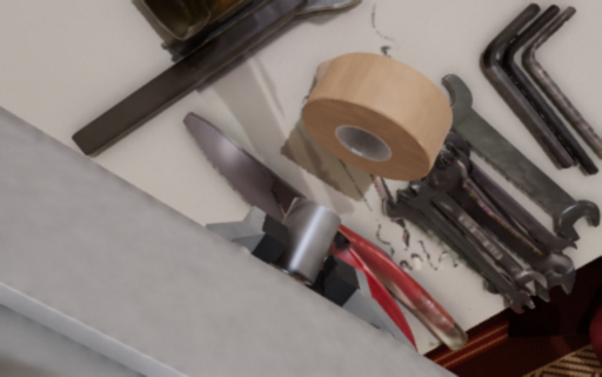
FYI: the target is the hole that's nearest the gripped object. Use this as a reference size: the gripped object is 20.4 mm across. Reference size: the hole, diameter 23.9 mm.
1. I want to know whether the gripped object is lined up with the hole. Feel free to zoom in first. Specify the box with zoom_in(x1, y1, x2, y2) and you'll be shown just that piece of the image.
zoom_in(190, 40, 470, 320)
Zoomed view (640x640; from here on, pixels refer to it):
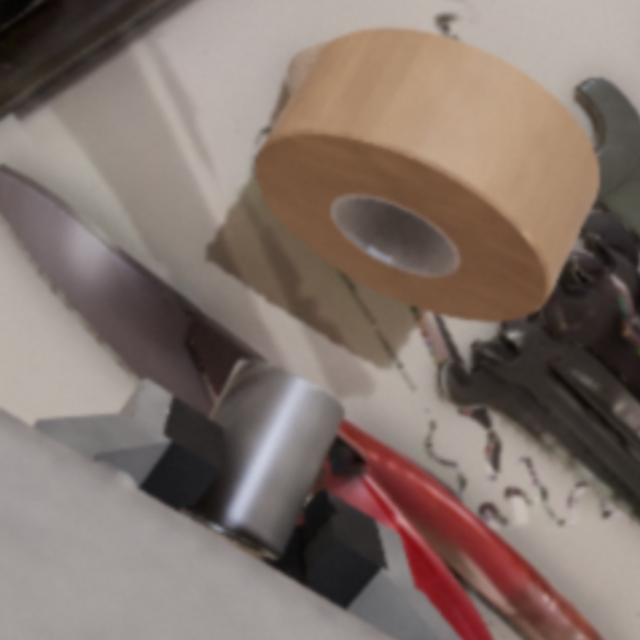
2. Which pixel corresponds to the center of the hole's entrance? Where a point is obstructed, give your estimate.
(393, 237)
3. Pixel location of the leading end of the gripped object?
(291, 386)
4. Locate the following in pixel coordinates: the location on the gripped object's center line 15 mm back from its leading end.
(253, 467)
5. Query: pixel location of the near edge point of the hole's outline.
(408, 211)
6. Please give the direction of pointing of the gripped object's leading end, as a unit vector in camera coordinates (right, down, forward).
[0.43, -0.87, 0.25]
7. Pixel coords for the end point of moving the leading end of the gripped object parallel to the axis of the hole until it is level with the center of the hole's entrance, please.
(381, 220)
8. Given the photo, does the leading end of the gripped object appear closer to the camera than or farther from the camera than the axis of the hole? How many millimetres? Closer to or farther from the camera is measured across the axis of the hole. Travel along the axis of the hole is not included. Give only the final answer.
4 mm closer
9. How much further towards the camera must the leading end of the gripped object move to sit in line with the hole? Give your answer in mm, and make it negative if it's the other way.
-4
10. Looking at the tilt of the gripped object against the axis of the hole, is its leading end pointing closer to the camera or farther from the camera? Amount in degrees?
0°
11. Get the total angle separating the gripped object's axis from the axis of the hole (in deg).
3
